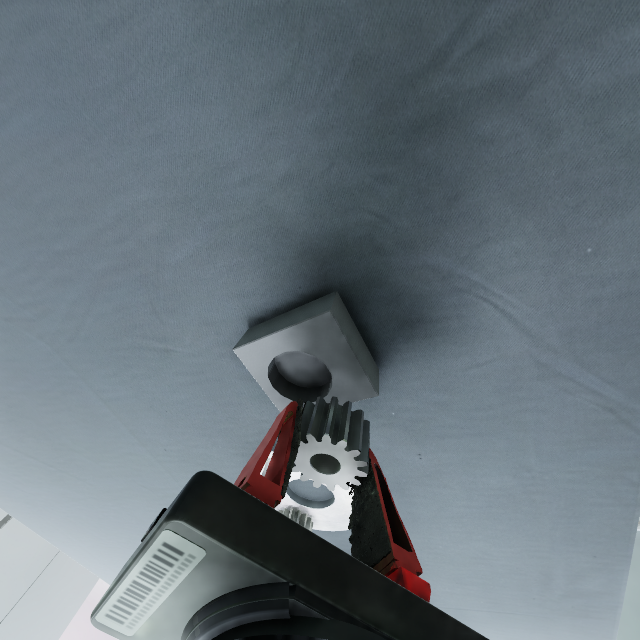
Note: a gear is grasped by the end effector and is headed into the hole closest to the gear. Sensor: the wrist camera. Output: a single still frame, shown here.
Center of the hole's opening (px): (299, 378)
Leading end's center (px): (332, 424)
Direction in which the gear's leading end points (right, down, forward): [0.19, -0.46, 0.87]
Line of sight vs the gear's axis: 48 degrees
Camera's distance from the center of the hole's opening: 18.7 cm
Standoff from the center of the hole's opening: 27.1 mm
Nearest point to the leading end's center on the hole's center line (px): (288, 409)
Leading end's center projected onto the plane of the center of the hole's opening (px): (338, 390)
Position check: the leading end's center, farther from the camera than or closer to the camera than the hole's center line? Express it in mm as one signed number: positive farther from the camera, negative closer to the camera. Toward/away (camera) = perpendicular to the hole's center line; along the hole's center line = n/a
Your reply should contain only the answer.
1.3
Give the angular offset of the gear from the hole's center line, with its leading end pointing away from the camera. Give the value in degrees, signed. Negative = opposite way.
1
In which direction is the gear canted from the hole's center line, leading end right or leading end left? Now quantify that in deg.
Right, 1 degree
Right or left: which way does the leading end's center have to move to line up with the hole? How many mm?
Left, 26.8 mm
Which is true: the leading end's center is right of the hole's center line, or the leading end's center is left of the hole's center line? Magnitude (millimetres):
Right, 26.8 mm
